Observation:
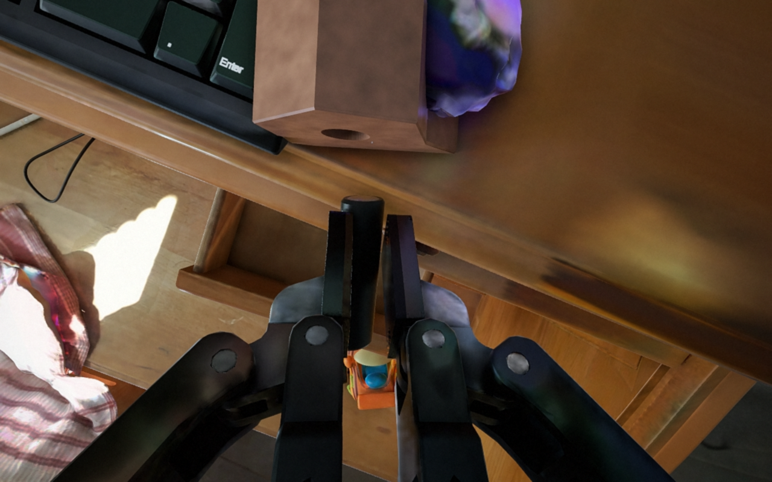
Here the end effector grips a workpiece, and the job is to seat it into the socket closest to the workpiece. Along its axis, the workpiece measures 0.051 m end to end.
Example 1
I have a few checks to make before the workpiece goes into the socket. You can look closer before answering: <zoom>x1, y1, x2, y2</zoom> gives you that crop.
<zoom>210, 60, 510, 360</zoom>
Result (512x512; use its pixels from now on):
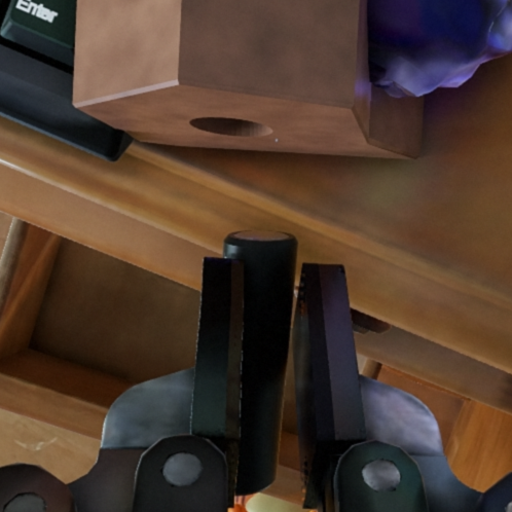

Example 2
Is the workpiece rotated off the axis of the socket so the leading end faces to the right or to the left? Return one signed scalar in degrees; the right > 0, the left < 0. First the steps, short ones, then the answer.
Leading end at (261, 234)
50 mm back along its center line: (249, 483)
If it were straight, that would be at (247, 508)
The difference has a component of 2.2 px to the right
At about 5.26 px/mm, that's 2.2 / 5.26 = 0.4 mm
Its rear end leans asin(0.4 / 50) = 0° that way
Answer: 0

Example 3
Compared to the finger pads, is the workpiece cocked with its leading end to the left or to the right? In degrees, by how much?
0°

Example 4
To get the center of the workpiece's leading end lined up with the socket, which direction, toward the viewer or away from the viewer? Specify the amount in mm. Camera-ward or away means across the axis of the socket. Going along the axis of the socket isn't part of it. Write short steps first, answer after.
Leading end at (261, 234), socket at (231, 127)
Gap along the axis ≈ 19.2 mm
Pushed straight in, it lands at (267, 127)
Its miss has a component of 2.6 px toward the viewer
Scale that way ≈ 1.21 px/mm
Offset = 2.6 / 1.21 = 2.1 mm
Answer: away, 2.1 mm

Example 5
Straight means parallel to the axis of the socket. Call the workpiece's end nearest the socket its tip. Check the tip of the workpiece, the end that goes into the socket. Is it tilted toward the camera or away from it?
Toward the camera

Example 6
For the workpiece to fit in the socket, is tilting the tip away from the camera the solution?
Yes

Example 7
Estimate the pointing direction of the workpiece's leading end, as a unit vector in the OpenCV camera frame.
[0.06, -0.96, -0.26]

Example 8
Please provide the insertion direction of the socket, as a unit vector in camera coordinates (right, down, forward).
[0.05, -1.00, -0.02]

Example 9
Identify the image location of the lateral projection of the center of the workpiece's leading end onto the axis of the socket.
(226, 233)
